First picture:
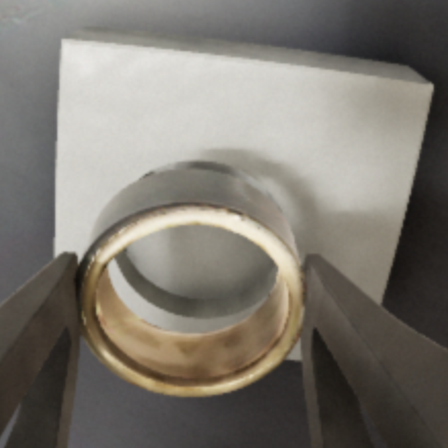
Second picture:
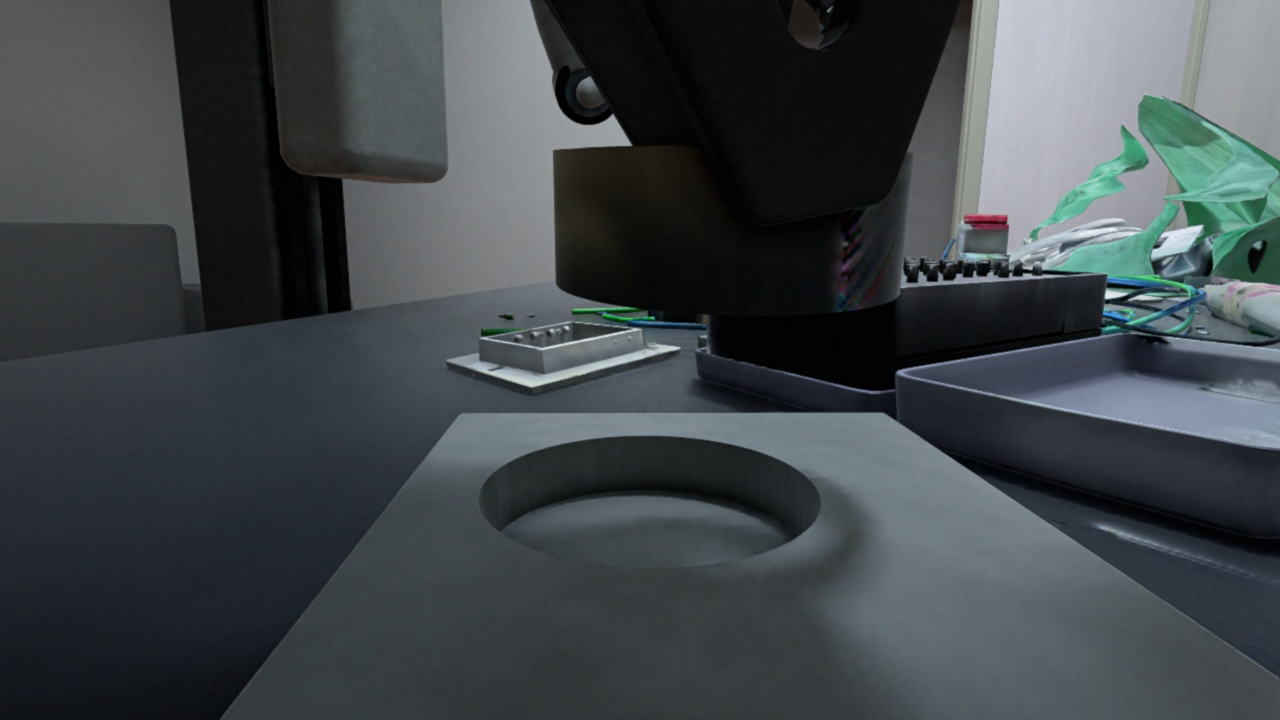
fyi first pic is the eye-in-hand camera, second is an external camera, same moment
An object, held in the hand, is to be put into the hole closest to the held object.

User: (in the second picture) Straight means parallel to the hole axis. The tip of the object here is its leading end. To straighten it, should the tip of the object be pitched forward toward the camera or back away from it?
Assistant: The tip should be pitched forward toward the camera.
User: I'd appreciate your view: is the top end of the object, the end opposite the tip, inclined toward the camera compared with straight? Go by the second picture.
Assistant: Yes
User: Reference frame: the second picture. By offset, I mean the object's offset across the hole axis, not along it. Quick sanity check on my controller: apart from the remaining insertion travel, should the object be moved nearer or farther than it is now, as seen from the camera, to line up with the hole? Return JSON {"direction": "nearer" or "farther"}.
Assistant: {"direction": "nearer"}
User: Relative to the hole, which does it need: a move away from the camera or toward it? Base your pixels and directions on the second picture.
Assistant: toward
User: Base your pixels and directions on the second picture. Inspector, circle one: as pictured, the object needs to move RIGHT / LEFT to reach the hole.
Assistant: Left
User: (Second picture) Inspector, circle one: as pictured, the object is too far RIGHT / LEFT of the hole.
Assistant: Right
